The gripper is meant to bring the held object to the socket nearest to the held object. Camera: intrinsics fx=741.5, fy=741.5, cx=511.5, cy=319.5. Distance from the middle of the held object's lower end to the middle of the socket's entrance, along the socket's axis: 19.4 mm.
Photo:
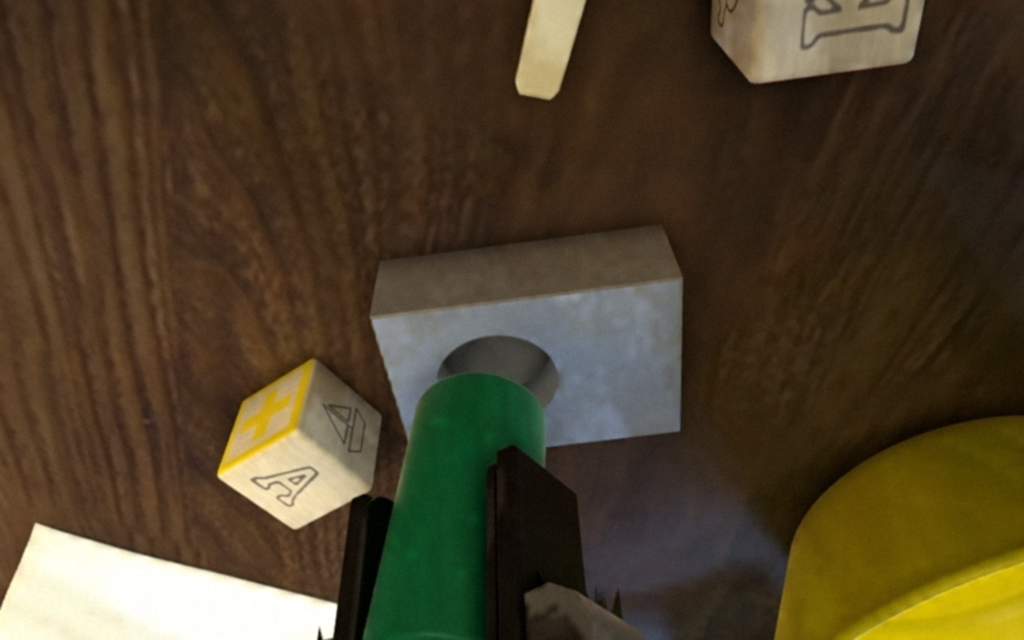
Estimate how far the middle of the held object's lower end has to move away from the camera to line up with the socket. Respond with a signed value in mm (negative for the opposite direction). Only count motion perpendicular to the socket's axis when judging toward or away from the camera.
7.0

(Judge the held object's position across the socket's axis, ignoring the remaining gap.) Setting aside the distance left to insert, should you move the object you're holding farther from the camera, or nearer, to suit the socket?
Farther

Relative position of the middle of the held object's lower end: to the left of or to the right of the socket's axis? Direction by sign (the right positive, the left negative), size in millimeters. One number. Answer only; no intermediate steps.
-4.1

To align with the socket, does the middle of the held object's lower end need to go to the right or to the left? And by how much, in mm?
4.1 mm right

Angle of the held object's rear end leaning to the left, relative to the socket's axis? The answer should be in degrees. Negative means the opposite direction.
6

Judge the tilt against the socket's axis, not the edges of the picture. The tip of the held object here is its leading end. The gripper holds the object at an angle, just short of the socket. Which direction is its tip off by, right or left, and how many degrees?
Right, 6 degrees

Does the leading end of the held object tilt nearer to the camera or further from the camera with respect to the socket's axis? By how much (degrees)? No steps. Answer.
1° nearer

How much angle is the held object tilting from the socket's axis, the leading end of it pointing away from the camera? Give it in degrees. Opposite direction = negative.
-1
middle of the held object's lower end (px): [481, 418]
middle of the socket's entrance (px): [497, 382]
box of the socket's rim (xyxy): [436, 335, 557, 425]
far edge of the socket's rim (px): [498, 425]
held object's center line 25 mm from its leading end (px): [468, 510]
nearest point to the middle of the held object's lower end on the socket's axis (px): [499, 439]
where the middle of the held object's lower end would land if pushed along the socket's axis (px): [480, 362]
